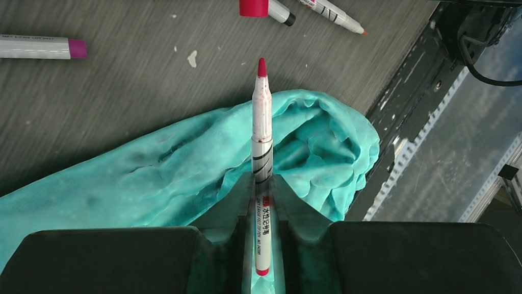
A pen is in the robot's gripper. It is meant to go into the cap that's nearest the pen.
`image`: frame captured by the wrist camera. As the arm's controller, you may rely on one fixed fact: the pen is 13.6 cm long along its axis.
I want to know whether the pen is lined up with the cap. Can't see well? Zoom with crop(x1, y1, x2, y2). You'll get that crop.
crop(150, 0, 330, 180)
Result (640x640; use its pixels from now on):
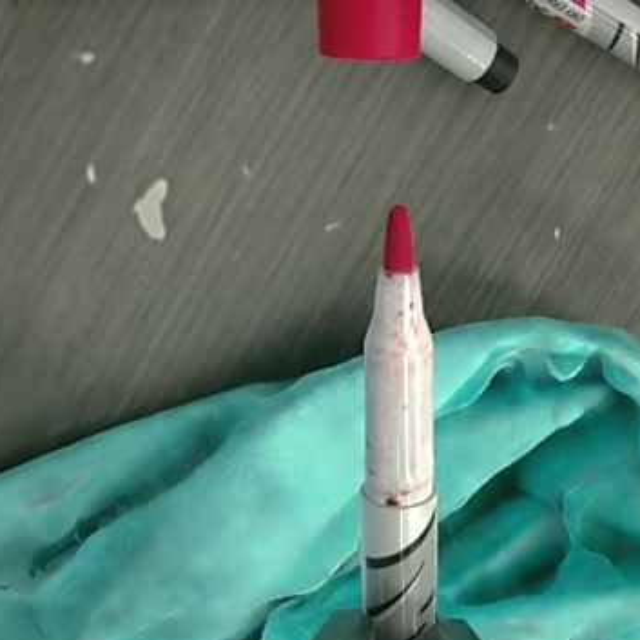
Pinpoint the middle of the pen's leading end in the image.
(398, 204)
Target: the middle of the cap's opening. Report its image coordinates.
(369, 55)
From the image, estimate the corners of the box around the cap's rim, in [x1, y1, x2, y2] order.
[326, 52, 412, 59]
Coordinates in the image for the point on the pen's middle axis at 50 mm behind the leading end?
(398, 576)
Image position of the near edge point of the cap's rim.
(368, 59)
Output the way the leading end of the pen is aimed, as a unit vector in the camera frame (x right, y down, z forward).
[0.00, -0.84, -0.54]
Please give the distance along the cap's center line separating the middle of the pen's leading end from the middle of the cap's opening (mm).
14 mm
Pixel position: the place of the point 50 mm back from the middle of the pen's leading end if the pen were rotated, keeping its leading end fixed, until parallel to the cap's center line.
(391, 591)
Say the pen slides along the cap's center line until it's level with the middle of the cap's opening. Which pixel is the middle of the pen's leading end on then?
(400, 59)
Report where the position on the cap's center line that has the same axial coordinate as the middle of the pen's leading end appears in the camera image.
(368, 196)
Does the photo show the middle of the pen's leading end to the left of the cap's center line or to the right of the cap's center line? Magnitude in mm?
Right, 3 mm
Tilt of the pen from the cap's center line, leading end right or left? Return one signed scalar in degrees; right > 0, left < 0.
-1.1
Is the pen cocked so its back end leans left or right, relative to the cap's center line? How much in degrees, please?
Right, 1.1°
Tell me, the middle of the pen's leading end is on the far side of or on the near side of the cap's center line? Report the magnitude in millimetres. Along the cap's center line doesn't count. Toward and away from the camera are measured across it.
Hard to tell from this view: probably between 13 mm to the near side and 2 mm to the near side. I'd look again from closer, or from another side.
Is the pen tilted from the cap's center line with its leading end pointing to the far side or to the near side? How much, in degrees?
Near side, 4.2°
